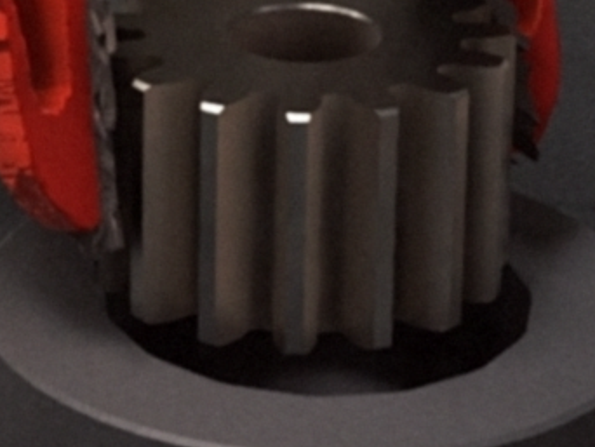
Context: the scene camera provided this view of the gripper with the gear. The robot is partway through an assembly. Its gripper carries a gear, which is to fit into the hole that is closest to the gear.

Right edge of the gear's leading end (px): [507, 271]
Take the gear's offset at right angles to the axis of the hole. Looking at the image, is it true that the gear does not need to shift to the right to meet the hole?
No
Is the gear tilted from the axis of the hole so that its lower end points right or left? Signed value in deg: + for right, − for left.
1
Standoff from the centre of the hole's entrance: 2.0 mm
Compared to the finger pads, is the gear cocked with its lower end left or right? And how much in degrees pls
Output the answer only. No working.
0°
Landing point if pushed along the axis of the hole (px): [297, 283]
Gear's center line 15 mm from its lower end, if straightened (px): [304, 131]
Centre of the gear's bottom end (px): [298, 265]
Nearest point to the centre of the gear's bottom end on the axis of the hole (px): [318, 278]
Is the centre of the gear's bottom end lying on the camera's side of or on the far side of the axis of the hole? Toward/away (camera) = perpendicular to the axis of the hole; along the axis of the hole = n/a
Far side
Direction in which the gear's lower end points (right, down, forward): [-0.04, 0.91, 0.41]
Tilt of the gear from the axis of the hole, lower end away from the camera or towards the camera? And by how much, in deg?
Towards, 1°
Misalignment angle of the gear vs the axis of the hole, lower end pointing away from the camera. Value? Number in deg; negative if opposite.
-1
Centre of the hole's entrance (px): [317, 296]
